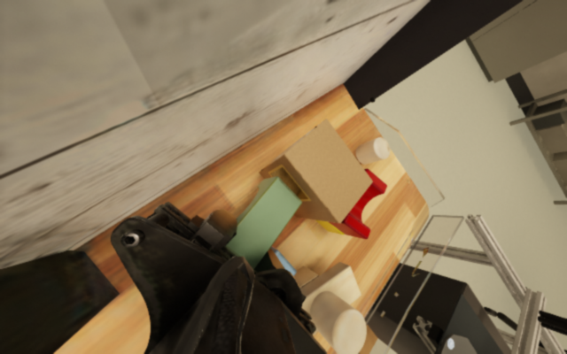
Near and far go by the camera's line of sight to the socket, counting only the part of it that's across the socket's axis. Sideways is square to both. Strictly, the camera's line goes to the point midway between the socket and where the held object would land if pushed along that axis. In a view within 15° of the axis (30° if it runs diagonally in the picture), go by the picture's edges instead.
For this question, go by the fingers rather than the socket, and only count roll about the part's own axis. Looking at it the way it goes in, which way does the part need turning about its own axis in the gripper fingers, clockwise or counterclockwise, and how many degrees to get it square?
6° counterclockwise

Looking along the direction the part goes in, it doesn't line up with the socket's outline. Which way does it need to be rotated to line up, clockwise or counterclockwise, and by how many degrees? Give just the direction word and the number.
counterclockwise 6

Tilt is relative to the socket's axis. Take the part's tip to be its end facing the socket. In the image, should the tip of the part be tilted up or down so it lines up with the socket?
down

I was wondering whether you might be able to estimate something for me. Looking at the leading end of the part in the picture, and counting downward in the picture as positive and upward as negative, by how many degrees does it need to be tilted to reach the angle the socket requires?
+7°
